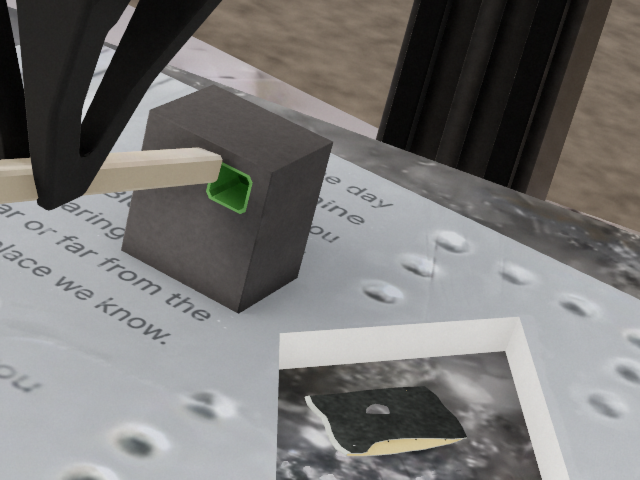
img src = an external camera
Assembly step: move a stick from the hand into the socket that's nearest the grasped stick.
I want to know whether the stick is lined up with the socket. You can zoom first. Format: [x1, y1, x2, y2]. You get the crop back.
[110, 90, 270, 250]
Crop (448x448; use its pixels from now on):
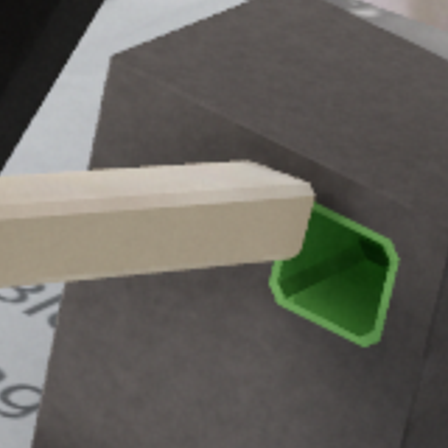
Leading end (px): (269, 209)
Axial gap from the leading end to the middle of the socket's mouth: 4.2 mm

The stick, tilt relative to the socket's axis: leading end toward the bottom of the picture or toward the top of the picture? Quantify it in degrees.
10° down

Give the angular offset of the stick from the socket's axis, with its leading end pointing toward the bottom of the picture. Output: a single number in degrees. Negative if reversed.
10
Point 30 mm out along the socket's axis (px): (160, 357)
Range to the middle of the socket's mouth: 46.5 cm
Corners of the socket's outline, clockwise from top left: (296, 200), (393, 249), (370, 343), (274, 294)
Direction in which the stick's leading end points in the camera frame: [0.44, -0.08, 0.90]
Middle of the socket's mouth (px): (333, 271)

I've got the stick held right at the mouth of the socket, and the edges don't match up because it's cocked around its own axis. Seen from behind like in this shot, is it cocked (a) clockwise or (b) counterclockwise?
b

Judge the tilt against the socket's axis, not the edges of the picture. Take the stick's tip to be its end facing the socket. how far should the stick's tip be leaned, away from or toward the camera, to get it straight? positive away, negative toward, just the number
-10°

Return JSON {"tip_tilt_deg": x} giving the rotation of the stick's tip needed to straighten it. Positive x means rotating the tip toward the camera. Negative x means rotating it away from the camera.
{"tip_tilt_deg": 10}
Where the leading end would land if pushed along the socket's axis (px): (293, 198)
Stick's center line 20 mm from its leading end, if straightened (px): (152, 264)
